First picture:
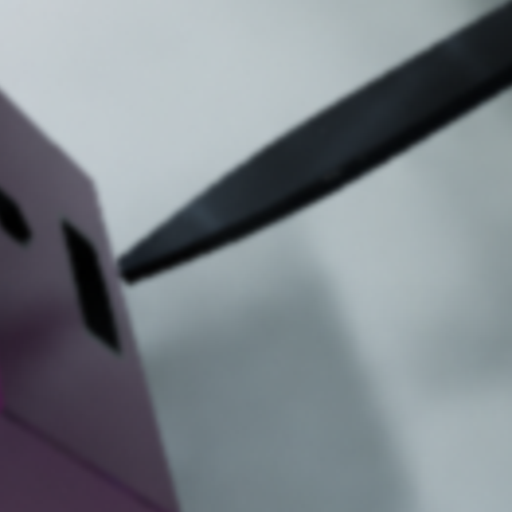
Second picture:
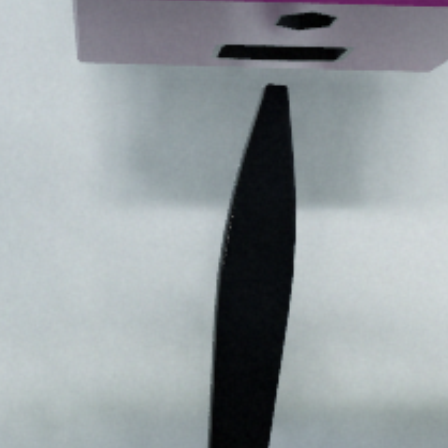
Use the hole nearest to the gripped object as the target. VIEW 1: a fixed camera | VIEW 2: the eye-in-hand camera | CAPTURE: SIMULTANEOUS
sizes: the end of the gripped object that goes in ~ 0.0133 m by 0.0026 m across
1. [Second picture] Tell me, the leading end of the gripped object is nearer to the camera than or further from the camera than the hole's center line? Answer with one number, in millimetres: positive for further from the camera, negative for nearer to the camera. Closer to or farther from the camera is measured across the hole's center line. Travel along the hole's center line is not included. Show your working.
The second picture: leading end at [275, 85], hole at [280, 53]
The first picture: leading end at [121, 273], hole at [91, 286]
Let g be the gap along the axis, d the offset away from the second picture's camera, and s the offset to the right in the second picture
s ≈ -0.4 mm
In the second picture it looks 4.3 mm out along the axis: 0.98 g + 0.22 d = 4.3
In the first picture it looks 0.6 mm across the axis (down is positive): 0.55 d - 0.83 s = 0.6
Solving: g = 4.3 mm, d = 0.5 mm
Final answer: 0.5

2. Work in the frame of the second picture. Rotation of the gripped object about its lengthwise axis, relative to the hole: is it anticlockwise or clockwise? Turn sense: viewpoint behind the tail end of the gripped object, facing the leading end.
clockwise

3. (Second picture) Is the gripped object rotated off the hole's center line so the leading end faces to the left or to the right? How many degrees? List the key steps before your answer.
Leading end at [275, 85]
50 mm back along its center line: [244, 404]
If it were straight, that would be at [249, 403]
The difference has a component of 4.8 px to the left
At about 5.62 px/mm, that's 4.8 / 5.62 = 0.9 mm
Its tail end leans asin(0.9 / 50) = 1° that way, so its leading end points to the right
Final answer: right, 1°

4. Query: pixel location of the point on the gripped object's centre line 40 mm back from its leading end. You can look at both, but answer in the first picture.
[410, 100]

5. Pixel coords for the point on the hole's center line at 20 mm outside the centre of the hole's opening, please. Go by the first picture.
[225, 205]

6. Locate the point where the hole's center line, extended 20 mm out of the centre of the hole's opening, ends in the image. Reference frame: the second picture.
[269, 193]

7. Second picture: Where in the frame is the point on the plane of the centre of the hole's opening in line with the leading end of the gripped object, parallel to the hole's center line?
[277, 54]

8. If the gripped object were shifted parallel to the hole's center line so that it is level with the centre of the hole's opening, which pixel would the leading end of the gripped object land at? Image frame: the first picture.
[94, 289]
